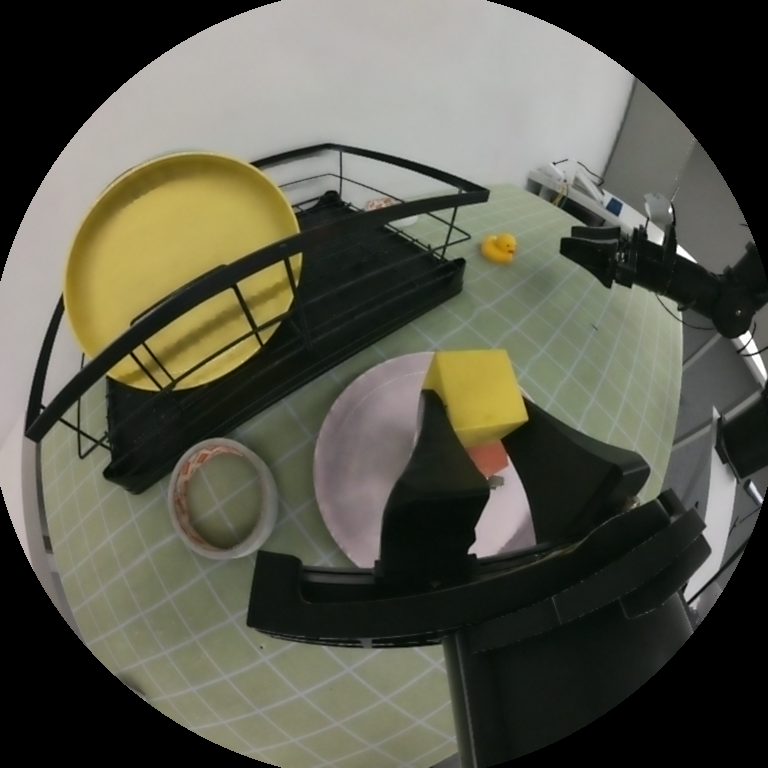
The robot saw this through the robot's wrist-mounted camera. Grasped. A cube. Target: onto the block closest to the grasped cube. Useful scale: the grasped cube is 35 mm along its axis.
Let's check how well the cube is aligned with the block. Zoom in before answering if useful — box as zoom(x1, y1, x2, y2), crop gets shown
zoom(370, 370, 540, 540)
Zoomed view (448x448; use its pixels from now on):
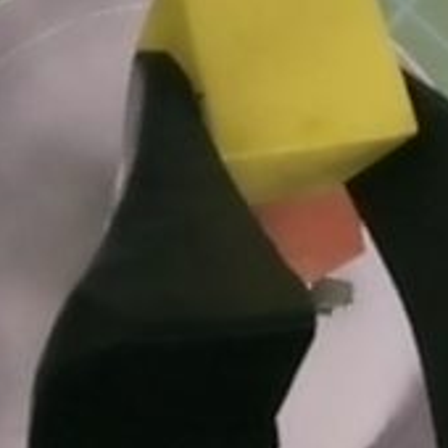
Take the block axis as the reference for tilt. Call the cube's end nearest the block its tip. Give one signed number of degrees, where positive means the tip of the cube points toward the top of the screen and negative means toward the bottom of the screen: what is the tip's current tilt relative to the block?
3
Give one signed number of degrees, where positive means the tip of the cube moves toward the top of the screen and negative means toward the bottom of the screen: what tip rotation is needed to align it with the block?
-3
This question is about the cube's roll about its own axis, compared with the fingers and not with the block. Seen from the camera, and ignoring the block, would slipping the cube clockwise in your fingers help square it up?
Yes
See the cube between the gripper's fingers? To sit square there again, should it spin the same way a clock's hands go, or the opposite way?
It should spin the same way as a clock's hands, by 6°.
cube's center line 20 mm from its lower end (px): (267, 78)
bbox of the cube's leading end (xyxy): [132, 35, 330, 217]
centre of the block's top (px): (279, 177)
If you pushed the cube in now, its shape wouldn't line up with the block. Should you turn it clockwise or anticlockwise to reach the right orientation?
Turn it clockwise.
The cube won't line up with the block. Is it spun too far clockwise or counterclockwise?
It's spun 5° too far counterclockwise.
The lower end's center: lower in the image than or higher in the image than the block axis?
higher
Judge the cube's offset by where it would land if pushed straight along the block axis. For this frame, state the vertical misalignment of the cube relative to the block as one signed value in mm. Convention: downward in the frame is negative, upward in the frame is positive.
+8.4 mm
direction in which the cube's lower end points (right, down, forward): [-0.05, 0.45, 0.89]
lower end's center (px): (232, 120)
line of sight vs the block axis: 28°
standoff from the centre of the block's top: 10.6 mm
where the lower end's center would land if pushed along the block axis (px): (218, 141)
